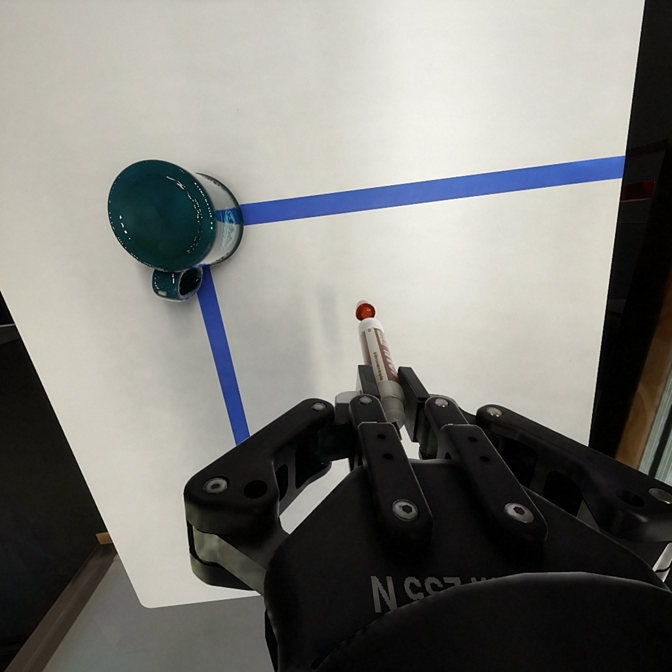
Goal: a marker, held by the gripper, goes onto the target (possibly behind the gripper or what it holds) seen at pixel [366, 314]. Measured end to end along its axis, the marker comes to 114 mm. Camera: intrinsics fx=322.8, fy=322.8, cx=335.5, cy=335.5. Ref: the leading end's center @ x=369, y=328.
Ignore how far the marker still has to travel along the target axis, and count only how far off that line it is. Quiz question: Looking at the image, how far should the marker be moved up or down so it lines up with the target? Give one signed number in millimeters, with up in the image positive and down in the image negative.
-3.8 mm
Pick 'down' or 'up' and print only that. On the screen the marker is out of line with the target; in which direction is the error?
up
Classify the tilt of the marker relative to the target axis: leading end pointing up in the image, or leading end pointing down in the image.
up
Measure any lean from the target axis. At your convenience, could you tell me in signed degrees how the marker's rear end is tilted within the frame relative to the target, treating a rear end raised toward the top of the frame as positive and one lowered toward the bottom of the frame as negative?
-8°
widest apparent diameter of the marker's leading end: 24 px
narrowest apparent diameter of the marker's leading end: 22 px
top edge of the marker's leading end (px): x=370, y=317
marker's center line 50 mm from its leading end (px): x=378, y=363
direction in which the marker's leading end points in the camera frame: [-0.01, -0.43, 0.90]
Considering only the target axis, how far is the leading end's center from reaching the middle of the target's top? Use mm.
Hard to tell at this size: about 41 to 72 mm. A closer look would settle it.
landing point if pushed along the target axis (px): x=361, y=310
